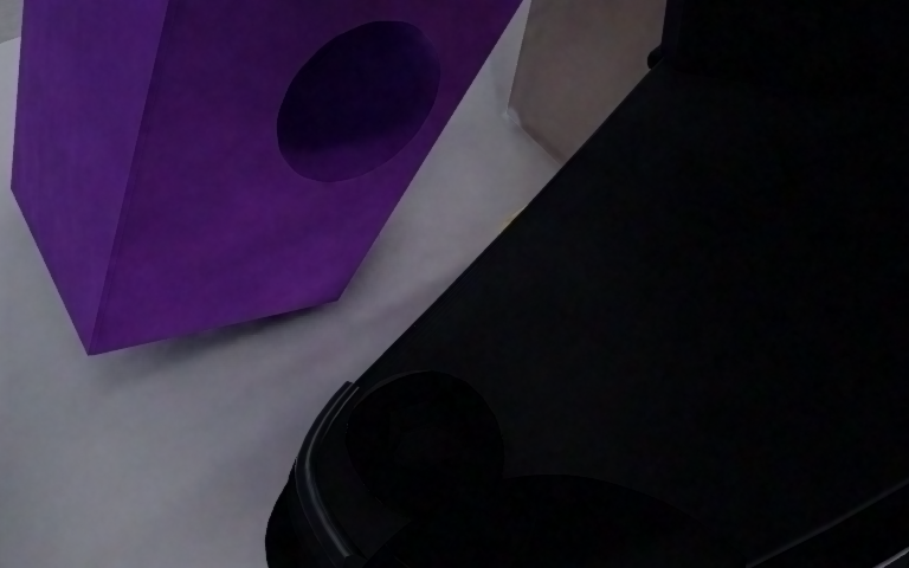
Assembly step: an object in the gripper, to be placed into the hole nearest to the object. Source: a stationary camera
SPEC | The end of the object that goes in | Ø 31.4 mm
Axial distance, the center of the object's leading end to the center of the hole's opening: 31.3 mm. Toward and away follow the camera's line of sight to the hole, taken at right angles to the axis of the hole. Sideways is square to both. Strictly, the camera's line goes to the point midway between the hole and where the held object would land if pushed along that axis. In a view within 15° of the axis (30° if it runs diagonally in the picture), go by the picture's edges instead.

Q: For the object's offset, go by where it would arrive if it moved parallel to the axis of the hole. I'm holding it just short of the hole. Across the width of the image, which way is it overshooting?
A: To the right.
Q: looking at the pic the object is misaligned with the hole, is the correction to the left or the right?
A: to the left
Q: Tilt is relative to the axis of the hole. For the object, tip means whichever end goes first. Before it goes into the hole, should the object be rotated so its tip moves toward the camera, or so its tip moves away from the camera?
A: It should be rotated so its tip moves toward the camera.
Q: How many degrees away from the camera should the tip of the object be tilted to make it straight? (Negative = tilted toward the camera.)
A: -12°
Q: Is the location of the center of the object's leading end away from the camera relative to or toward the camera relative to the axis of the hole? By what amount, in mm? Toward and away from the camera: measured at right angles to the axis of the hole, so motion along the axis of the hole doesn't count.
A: 11.0 mm away
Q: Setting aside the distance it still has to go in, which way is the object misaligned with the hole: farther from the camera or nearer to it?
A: Farther
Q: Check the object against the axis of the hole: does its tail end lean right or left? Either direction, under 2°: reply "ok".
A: right
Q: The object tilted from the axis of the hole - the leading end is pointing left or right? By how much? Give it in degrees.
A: 13° left
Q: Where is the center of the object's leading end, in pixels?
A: [505, 224]
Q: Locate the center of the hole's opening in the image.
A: [364, 110]
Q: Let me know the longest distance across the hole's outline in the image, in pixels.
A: 189
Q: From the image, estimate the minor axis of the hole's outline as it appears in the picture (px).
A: 129
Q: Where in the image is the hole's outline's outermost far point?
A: [401, 149]
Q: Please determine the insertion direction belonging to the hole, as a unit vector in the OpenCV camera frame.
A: [-0.59, -0.74, 0.33]
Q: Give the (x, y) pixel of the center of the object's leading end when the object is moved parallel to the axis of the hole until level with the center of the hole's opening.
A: [409, 117]
